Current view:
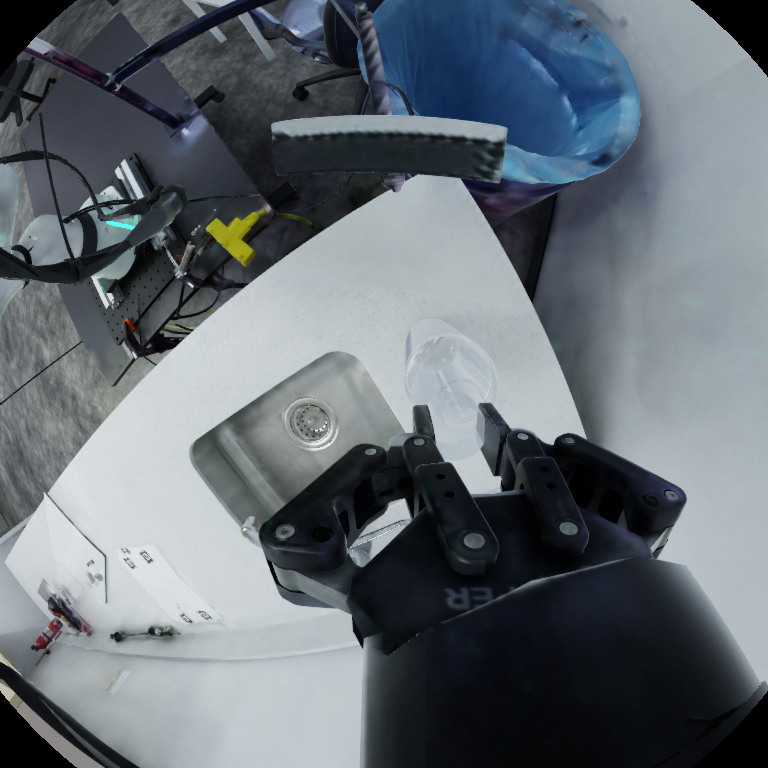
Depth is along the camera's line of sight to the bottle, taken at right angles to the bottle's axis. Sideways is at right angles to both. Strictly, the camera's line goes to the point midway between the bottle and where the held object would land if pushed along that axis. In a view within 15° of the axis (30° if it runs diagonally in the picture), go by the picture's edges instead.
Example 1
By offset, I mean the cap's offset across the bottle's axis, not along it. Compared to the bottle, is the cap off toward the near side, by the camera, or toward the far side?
Toward the near side, 8.7 mm.
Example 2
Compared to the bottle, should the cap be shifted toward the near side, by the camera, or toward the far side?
Toward the far side, 8.7 mm.
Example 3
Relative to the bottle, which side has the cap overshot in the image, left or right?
Left
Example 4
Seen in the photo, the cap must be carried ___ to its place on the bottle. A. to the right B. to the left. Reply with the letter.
A
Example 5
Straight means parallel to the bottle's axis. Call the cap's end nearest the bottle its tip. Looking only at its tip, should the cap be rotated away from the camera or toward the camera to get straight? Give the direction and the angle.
Away from the camera, 6°
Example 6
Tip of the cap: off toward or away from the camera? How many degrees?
Toward, 6°
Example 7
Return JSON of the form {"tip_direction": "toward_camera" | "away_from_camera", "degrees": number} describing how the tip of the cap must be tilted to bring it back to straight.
{"tip_direction": "away_from_camera", "degrees": 6}
